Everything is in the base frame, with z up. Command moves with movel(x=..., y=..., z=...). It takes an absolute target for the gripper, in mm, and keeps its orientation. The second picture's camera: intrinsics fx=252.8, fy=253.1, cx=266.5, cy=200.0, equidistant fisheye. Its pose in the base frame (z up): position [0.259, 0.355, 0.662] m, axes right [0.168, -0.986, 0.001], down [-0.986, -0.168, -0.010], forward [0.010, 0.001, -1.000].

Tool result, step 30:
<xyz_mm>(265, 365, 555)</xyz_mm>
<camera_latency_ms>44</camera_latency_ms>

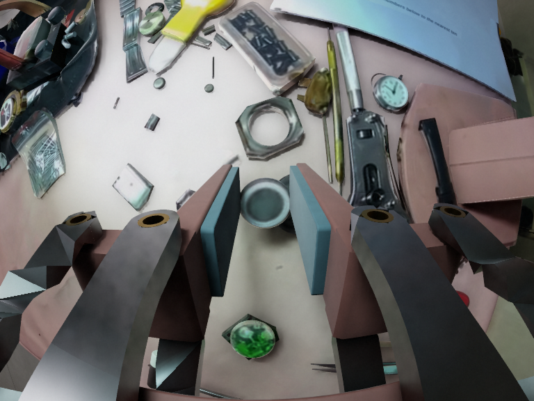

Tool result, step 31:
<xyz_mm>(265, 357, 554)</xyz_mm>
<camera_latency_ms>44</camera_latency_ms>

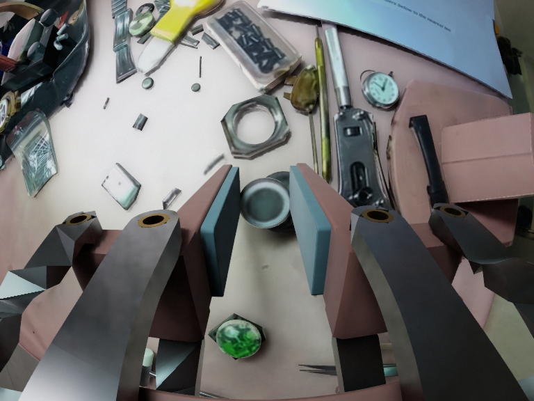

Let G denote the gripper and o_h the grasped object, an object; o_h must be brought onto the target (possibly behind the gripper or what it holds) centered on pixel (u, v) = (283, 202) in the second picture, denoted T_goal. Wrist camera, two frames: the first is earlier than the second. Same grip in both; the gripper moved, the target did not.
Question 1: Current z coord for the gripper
554
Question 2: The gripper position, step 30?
(265, 365, 555)
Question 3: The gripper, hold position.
movel(x=265, y=357, z=554)
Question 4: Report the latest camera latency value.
44 ms
